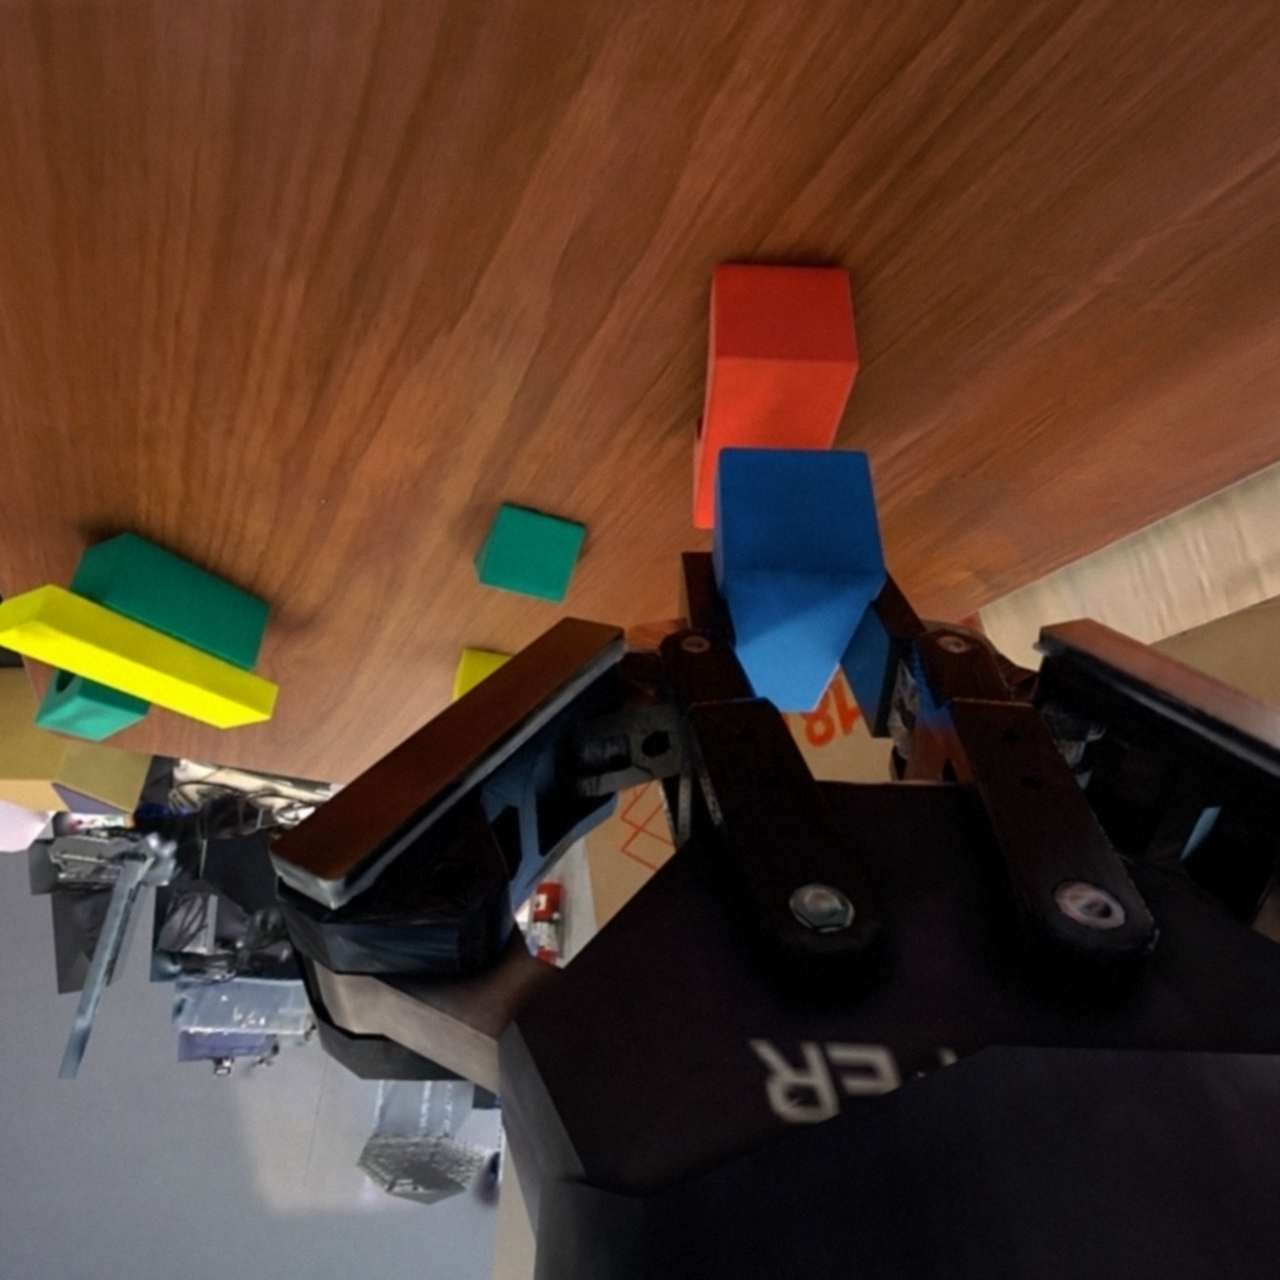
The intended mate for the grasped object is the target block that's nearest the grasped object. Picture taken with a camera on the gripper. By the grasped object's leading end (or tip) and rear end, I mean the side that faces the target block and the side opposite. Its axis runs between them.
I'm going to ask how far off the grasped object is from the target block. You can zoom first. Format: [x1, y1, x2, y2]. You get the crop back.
[550, 200, 1100, 750]
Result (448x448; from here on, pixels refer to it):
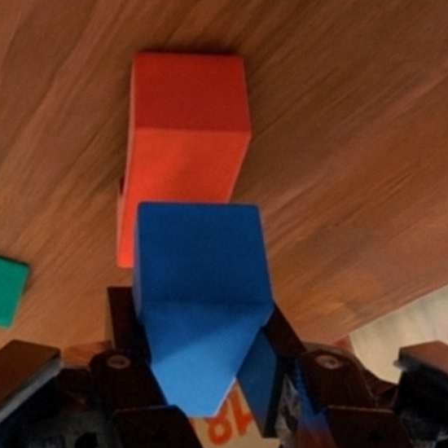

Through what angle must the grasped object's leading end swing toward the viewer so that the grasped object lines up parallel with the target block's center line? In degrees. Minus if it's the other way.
1

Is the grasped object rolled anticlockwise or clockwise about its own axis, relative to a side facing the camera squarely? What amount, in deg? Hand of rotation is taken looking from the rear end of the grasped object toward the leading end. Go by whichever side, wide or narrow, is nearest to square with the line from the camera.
12 deg clockwise

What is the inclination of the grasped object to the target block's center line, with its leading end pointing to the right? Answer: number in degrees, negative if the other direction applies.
-1

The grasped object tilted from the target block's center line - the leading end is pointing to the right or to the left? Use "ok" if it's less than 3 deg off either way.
ok
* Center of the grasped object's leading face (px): (177, 275)
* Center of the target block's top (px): (175, 211)
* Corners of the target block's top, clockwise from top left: (134, 129), (254, 134), (205, 271), (116, 268)
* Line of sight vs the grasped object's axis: 55 deg
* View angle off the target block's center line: 51 deg
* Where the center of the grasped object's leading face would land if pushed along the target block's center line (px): (174, 210)
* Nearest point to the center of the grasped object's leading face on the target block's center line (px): (177, 275)
